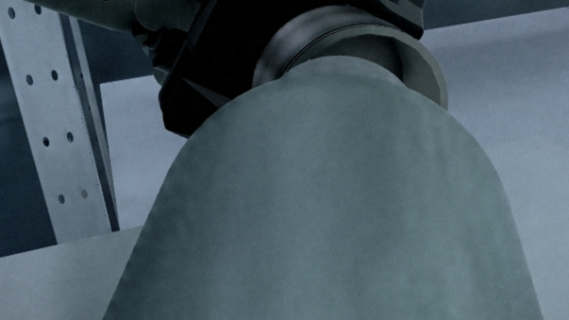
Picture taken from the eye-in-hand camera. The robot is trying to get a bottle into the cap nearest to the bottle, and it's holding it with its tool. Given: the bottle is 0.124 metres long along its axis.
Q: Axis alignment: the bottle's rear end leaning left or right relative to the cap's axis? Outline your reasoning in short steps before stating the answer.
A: Leading end at (338, 130)
50 mm back along its center line: (330, 250)
If it were straight, that would be at (413, 220)
The difference has a component of 76.9 px left
At about 4.78 px/mm, that's 76.9 / 4.78 = 16.1 mm
Its rear end leans asin(16.1 / 50) = 19° that way, so its leading end points right
=> left
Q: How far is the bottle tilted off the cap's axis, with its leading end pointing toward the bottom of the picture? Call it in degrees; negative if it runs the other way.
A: -7
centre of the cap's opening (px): (361, 117)
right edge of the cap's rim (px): (441, 110)
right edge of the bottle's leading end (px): (420, 136)
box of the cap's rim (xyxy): [278, 33, 441, 194]
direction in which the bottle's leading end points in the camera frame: [0.09, -0.51, 0.85]
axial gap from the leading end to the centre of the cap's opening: 10.0 mm
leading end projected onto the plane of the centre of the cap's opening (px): (327, 117)
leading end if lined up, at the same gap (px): (373, 130)
